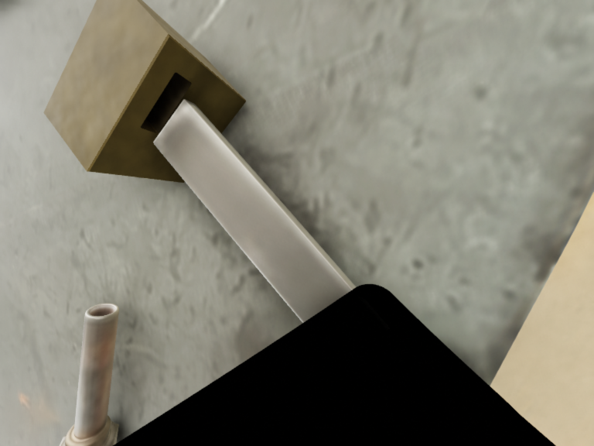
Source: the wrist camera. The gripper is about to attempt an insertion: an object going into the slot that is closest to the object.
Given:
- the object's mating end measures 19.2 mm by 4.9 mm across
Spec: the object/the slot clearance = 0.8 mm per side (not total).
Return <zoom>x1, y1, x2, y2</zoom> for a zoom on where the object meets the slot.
<zoom>90, 40, 340, 290</zoom>
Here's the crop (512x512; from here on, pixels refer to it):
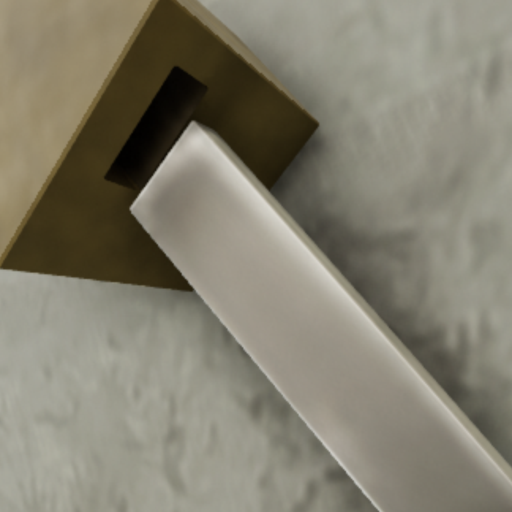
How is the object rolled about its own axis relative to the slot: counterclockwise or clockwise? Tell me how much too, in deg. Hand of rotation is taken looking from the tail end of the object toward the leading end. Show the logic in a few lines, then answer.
Across its leading end, its midline runs from [139, 211] to [202, 122]
Matched to the slot, that would run from [138, 211] to [203, 122]
So it's rolled about 1° counterclockwise
Answer: 1° counterclockwise
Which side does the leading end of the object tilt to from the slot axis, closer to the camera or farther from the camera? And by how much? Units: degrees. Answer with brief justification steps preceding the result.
If it were straight, the object would be seen about 47° from end-on
It's seen about 52° from end-on
Its tail end leans 52 - 47 = 5° farther from the camera, so its leading end points closer to the camera
Answer: 5° closer
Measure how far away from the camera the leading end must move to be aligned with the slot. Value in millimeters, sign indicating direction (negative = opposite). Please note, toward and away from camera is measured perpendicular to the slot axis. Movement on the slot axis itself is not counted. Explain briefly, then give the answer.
Leading end at [169, 168], slot at [156, 133]
Gap along the axis ≈ 2.0 mm
Pushed straight in, it lands at [163, 160]
Its miss has a component of 26.0 px farther from the camera
Scale that way ≈ 5.52 px/mm
Offset = 26.0 / 5.52 = 4.7 mm
Answer: -4.7
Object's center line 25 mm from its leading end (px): [266, 281]
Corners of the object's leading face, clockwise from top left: [191, 116], [213, 128], [151, 213], [126, 208]
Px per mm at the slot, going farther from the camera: 5.9
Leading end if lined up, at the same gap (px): [163, 141]
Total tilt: 6°
